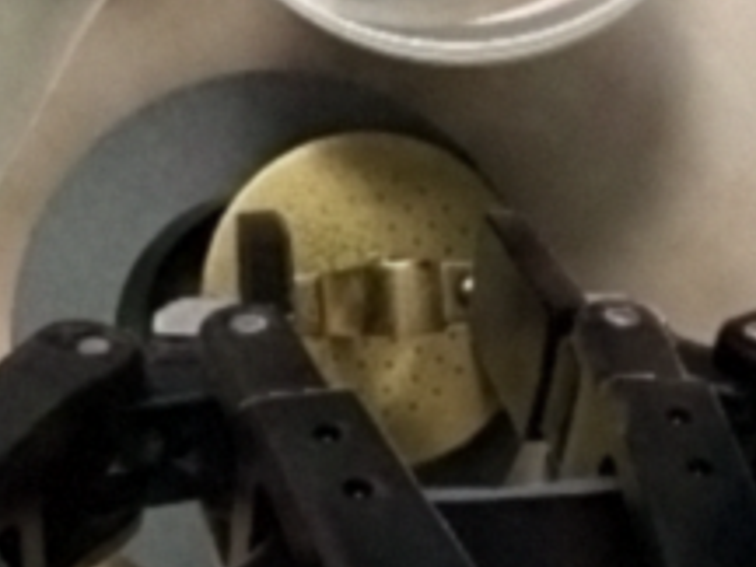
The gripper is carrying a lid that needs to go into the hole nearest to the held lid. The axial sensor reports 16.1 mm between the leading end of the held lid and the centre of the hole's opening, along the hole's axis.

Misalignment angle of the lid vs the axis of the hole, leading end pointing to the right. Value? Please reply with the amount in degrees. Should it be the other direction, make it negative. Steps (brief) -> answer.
Leading end at (371, 302)
30 mm back along its center line: (410, 284)
If it were straight, that would be at (340, 315)
The difference has a component of 68.7 px to the right
At about 6.89 px/mm, that's 68.7 / 6.89 = 10.0 mm
Its back end leans asin(10.0 / 30) = 19° that way, so its leading end points to the left
So: -19
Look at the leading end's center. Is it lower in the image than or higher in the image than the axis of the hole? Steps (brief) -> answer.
Leading end at (371, 302), hole at (258, 346)
Gap along the axis ≈ 16.1 mm
Pushed straight in, it lands at (384, 296)
Its miss has a component of 50.2 px toward the top of the picture
Scale that way ≈ 5.25 px/mm
Offset = 50.2 / 5.25 = 9.6 mm
So: higher
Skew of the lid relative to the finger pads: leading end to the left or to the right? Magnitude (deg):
0°
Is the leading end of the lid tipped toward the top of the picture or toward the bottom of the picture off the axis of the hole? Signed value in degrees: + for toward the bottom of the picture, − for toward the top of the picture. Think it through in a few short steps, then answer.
Leading end at (371, 302)
30 mm back along its center line: (410, 284)
If it were straight, that would be at (340, 315)
The difference has a component of 29.9 px toward the top of the picture
At about 6.97 px/mm, that's 29.9 / 6.97 = 4.3 mm
Its back end leans asin(4.3 / 30) = 8° that way, so its leading end points toward the bottom of the picture
So: 8
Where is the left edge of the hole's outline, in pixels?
(112, 342)
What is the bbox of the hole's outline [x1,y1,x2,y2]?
[114, 190, 411, 496]
